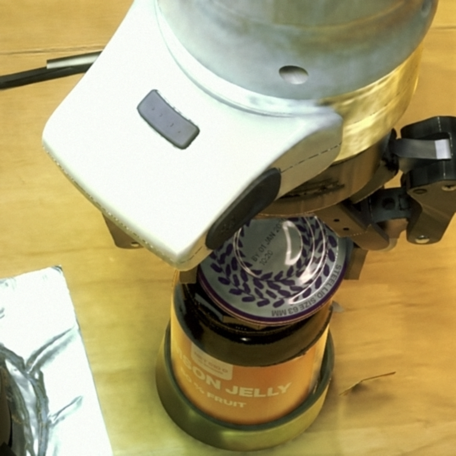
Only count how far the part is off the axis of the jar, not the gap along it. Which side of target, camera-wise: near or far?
Near.
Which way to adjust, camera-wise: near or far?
Far.
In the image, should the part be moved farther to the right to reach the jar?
No
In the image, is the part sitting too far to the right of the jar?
Yes
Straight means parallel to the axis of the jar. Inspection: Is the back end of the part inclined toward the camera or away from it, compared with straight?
The back end is inclined 16° toward the camera.
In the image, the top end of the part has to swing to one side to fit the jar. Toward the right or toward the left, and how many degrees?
Toward the left, 2°
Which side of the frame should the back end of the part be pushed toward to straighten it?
Left
